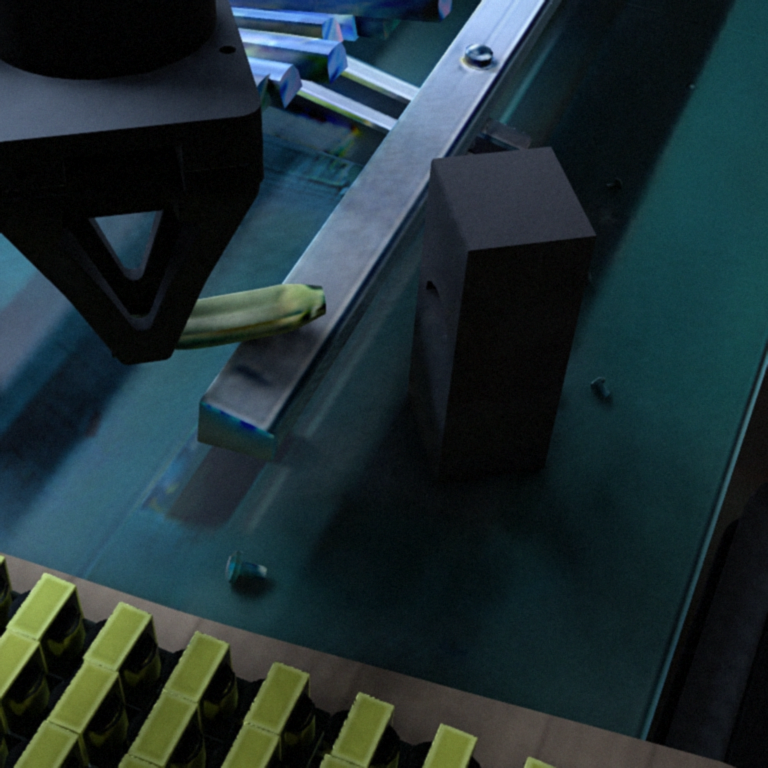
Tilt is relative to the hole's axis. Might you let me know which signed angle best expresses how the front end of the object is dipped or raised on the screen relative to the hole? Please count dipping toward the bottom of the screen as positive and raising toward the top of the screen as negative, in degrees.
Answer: -4°

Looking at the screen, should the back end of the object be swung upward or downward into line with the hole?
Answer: upward

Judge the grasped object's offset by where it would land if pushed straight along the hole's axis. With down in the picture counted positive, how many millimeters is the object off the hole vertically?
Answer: -6 mm

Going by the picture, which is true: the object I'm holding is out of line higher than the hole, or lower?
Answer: higher

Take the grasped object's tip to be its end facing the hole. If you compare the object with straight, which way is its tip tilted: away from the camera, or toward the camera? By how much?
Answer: Toward the camera, 4 degrees
